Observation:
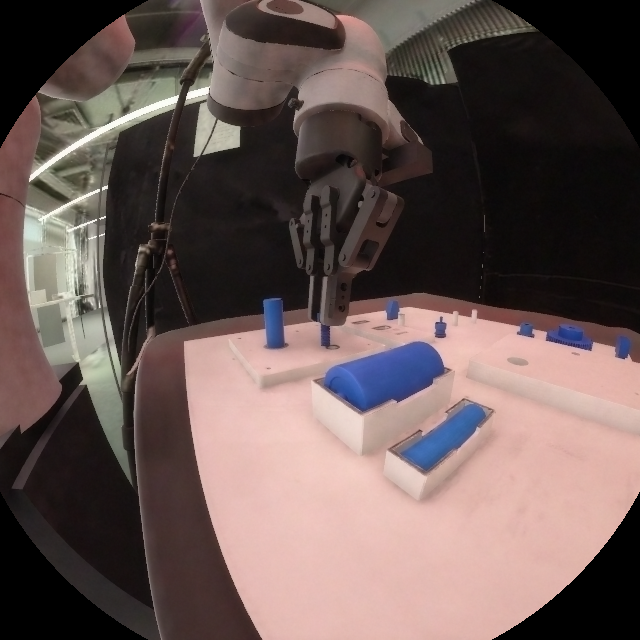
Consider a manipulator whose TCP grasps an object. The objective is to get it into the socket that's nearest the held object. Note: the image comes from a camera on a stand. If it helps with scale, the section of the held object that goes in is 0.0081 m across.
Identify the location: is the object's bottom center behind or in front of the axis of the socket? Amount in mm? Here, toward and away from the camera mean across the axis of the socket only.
Can't tell exactly from this view: somewhere between 5 mm in front and 7 mm behind. I'd look again from closer, or from another side.

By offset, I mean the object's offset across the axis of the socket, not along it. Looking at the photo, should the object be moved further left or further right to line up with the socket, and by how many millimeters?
Further right, 6 mm

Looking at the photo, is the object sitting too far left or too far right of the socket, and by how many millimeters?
Too far left, 6 mm
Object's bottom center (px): (325, 345)
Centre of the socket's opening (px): (332, 347)
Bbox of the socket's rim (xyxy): [327, 345, 337, 348]
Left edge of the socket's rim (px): (327, 347)
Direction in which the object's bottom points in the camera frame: [0.01, 0.98, 0.19]
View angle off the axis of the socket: 72°
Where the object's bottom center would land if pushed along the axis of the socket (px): (325, 346)
